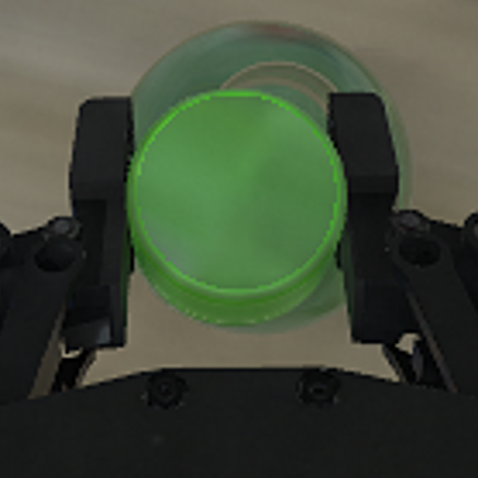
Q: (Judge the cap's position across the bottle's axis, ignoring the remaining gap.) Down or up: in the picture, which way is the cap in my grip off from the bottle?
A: down
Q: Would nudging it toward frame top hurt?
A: No
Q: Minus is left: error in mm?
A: -7.9 mm
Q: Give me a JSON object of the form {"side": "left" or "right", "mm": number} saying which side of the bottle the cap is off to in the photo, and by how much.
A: {"side": "left", "mm": 7.9}
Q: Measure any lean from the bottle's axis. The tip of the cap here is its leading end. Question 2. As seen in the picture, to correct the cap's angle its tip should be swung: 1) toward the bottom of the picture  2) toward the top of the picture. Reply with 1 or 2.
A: 2
